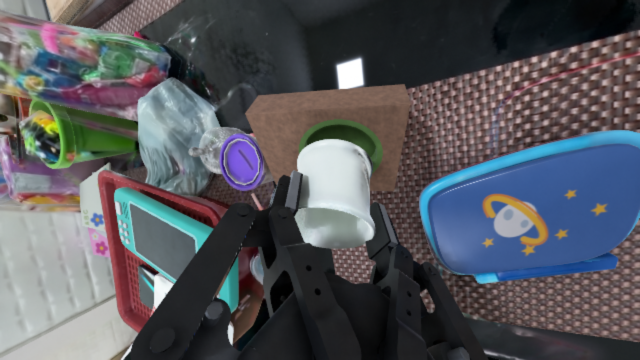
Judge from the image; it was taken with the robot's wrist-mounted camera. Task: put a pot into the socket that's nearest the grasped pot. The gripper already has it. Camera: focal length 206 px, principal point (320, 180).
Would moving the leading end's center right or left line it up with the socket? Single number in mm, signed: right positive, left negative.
3.3
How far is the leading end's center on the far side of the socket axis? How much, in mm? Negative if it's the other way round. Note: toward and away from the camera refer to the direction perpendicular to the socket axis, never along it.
-0.5
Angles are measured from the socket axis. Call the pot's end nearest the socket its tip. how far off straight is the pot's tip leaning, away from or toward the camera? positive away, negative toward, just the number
-4°
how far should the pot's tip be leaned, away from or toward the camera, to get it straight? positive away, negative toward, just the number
+4°
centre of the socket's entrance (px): (339, 156)
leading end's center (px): (334, 166)
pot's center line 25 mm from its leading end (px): (331, 189)
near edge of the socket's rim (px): (343, 124)
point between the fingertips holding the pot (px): (334, 198)
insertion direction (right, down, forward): [0.14, -0.73, 0.67]
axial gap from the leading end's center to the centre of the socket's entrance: 15.1 mm
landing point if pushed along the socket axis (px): (335, 155)
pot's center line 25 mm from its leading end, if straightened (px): (331, 188)
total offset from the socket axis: 3.3 mm
